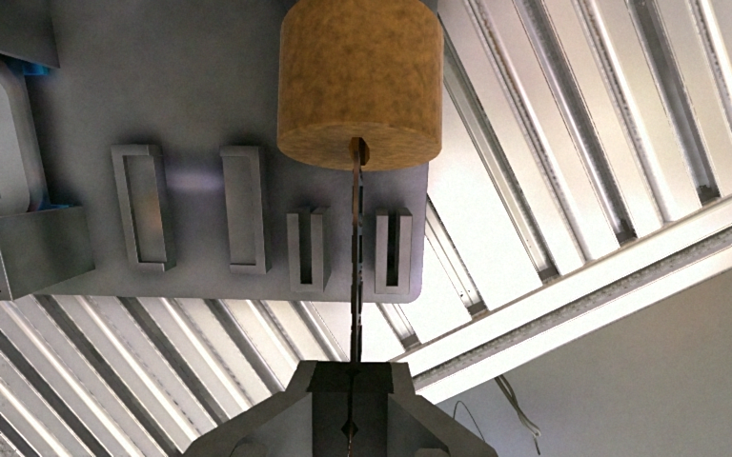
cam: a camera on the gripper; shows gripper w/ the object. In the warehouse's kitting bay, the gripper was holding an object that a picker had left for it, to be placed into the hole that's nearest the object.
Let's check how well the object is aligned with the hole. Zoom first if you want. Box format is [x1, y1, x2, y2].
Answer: [170, 80, 540, 450]
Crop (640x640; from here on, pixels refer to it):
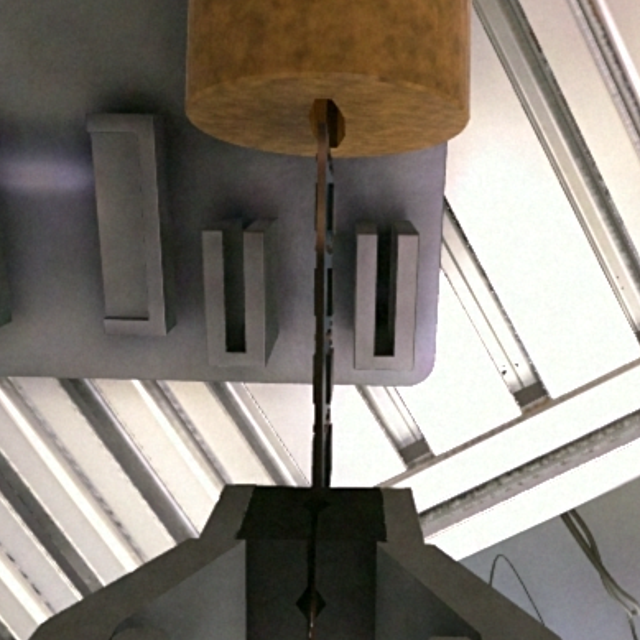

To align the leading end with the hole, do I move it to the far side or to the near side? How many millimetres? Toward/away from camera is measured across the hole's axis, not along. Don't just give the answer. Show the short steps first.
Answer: Leading end at (326, 147), hole at (328, 127)
Gap along the axis ≈ 4.5 mm
Pushed straight in, it lands at (327, 123)
Its miss has a component of 3.9 px to the near side
Scale that way ≈ 1.46 px/mm
Offset = 3.9 / 1.46 = 2.7 mm
Answer: 2.7 mm to the far side

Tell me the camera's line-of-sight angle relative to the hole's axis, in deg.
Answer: 74

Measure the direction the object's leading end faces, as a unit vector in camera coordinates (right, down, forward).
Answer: [0.01, -1.00, 0.05]

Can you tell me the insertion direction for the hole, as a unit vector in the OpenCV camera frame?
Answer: [0.02, -1.00, 0.03]

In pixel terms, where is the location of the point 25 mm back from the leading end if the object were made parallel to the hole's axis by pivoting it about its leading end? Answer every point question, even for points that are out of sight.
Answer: (323, 280)
